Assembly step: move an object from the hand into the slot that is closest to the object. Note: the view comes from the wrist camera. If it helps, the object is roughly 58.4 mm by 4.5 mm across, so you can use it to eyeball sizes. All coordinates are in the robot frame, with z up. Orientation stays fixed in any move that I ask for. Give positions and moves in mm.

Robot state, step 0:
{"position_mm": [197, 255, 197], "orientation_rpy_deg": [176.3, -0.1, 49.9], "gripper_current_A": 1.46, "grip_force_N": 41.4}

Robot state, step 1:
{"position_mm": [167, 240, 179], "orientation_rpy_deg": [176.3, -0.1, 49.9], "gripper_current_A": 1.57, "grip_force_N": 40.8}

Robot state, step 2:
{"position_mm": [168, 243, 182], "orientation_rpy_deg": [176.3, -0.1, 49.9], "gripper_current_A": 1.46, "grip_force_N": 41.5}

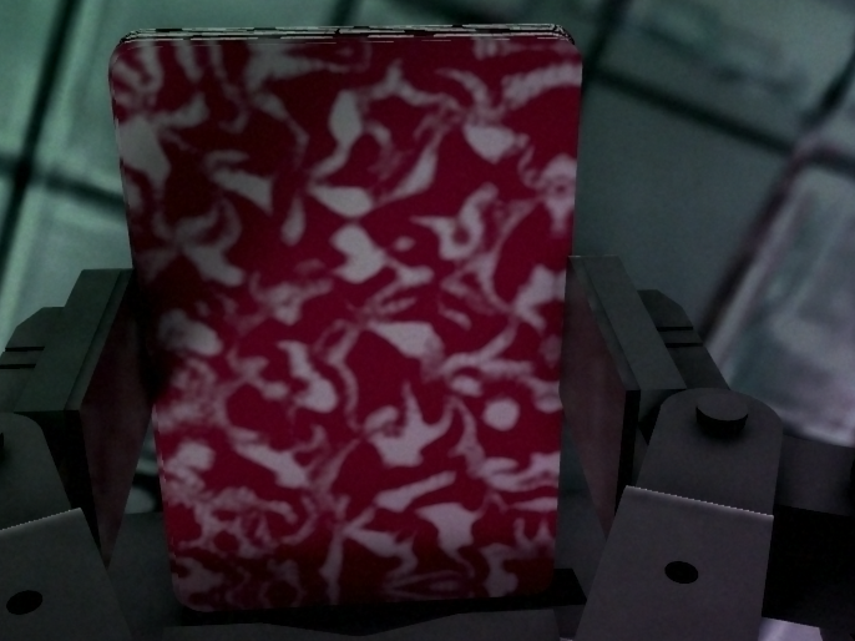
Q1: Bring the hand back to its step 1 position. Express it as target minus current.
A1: [-1, -3, -3]
